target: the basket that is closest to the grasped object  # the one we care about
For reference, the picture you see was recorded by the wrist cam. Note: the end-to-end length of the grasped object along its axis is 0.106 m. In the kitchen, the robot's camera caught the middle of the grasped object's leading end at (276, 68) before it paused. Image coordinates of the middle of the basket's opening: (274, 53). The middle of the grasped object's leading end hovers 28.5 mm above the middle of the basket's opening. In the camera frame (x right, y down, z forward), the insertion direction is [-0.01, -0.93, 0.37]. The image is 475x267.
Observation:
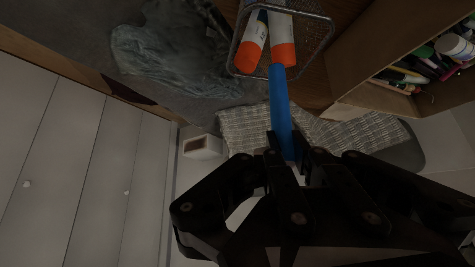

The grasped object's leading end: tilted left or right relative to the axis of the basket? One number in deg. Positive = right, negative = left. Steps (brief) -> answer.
Leading end at (276, 68)
50 mm back along its center line: (280, 112)
If it were straight, that would be at (280, 112)
The difference has a component of 0.6 px left
At about 1.12 px/mm, that's 0.6 / 1.12 = 0.5 mm
Its tail end leans asin(0.5 / 50) = 1° that way, so its leading end points right
Answer: 1

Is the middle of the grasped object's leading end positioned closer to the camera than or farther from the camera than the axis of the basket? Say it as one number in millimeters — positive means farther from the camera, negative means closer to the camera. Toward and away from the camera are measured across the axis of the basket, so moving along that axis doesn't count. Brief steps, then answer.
Leading end at (276, 68), basket at (274, 53)
Gap along the axis ≈ 28.5 mm
Pushed straight in, it lands at (273, 47)
Its miss has a component of 6.0 px closer to the camera
Scale that way ≈ 0.69 px/mm
Offset = 6.0 / 0.69 = 8.7 mm
Answer: -8.7

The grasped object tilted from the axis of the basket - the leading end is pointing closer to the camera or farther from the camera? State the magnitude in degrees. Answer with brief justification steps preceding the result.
Leading end at (276, 68)
50 mm back along its center line: (280, 112)
If it were straight, that would be at (280, 112)
The difference has a component of 0.7 px closer to the camera
At about 0.5 px/mm, that's 0.7 / 0.5 = 1.4 mm
Its tail end leans asin(1.4 / 50) = 2° that way, so its leading end points farther from the camera
Answer: Farther, 2 degrees

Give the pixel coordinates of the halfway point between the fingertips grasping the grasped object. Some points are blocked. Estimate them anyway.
(281, 140)

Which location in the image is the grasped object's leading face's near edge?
(275, 62)

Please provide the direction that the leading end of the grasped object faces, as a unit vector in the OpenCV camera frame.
[0.00, -0.92, 0.39]

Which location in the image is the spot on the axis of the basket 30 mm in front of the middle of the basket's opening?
(276, 75)
